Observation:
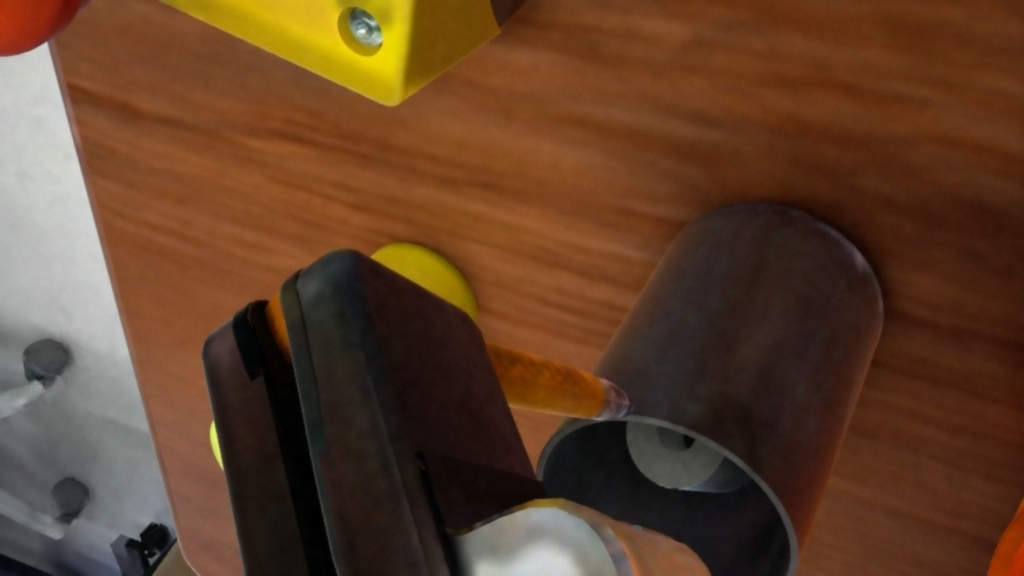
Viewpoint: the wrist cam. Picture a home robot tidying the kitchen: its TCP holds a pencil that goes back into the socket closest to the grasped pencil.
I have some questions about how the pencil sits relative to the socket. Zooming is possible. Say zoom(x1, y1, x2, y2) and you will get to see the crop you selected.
zoom(390, 176, 790, 576)
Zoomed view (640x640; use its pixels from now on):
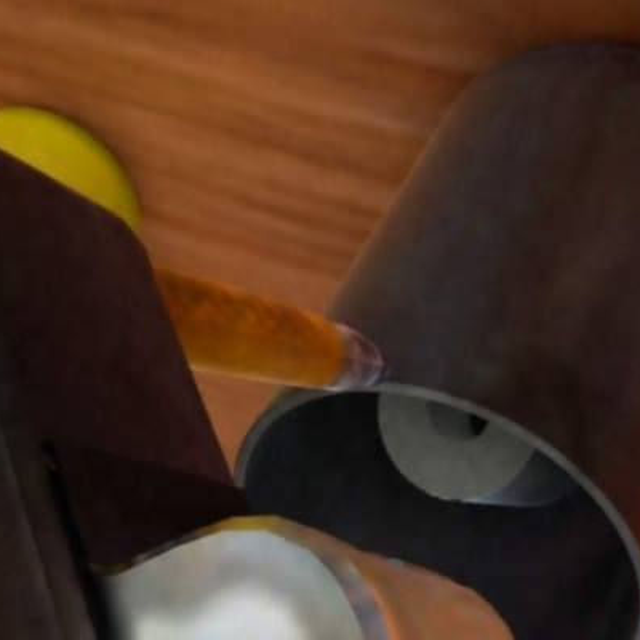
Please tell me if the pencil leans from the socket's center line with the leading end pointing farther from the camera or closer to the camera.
farther
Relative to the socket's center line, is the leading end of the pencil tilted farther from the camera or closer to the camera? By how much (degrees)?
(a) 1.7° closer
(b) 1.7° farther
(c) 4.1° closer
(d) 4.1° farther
d
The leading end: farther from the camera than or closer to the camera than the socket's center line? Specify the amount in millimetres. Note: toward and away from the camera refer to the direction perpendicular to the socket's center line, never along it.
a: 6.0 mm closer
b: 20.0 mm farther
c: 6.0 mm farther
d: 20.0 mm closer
a
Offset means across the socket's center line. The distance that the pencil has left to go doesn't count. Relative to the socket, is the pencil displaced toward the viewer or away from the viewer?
Toward the viewer
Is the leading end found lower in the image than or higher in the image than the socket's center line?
higher
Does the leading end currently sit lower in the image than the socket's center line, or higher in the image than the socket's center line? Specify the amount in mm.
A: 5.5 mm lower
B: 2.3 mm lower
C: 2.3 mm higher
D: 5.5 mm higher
C
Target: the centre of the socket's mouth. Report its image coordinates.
(458, 408)
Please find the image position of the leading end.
(373, 366)
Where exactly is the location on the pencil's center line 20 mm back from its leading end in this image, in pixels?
(272, 342)
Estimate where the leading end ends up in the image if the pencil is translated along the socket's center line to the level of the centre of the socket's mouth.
(516, 397)
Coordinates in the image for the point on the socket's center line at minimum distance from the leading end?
(308, 380)
